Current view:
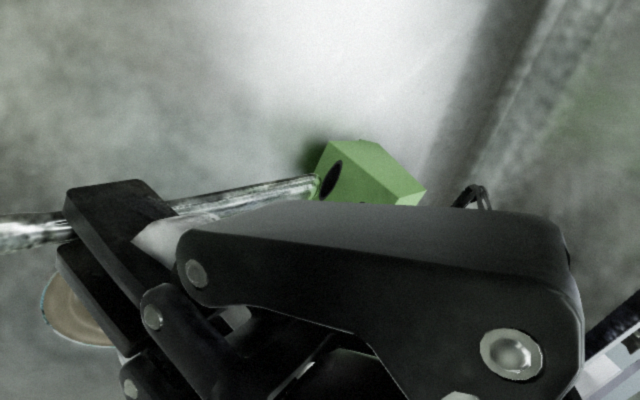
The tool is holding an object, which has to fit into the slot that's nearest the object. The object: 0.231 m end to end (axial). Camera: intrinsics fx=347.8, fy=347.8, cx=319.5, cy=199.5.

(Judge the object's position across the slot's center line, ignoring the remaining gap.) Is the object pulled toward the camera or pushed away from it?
pulled
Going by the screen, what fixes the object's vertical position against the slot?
Bring it higher
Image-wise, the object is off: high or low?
Low
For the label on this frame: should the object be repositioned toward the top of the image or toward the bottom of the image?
Top
